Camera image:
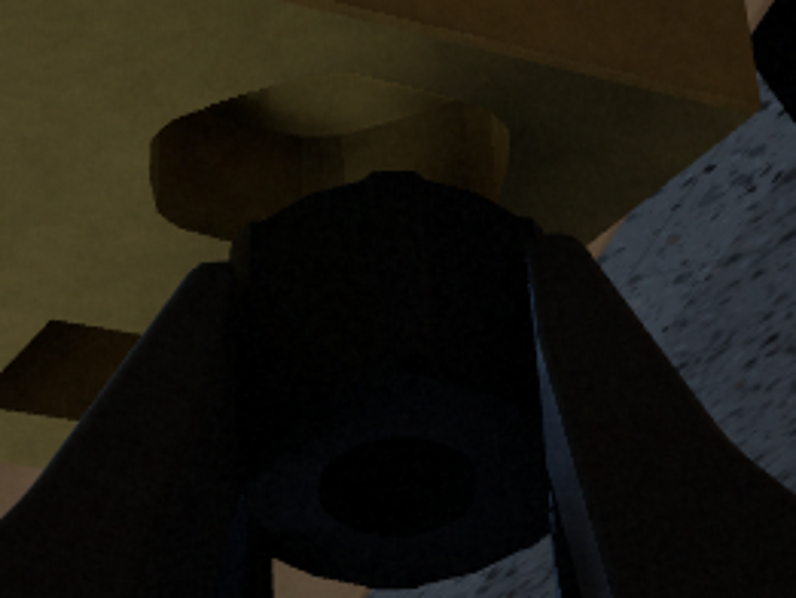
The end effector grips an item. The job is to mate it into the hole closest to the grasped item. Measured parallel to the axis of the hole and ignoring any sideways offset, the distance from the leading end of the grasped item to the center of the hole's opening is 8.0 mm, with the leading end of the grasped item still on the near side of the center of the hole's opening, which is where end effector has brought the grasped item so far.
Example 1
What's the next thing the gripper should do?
Swing the item's tail end 16 degrees away from the viewer, pivoting on its leading end. Move the item 3.4 mm to the left. Then push it straight in.
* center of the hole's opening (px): (329, 171)
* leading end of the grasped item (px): (389, 280)
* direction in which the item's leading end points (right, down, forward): [-0.05, -0.65, 0.76]
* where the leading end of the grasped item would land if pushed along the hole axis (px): (382, 167)
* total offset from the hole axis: 3.4 mm
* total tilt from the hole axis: 16 degrees
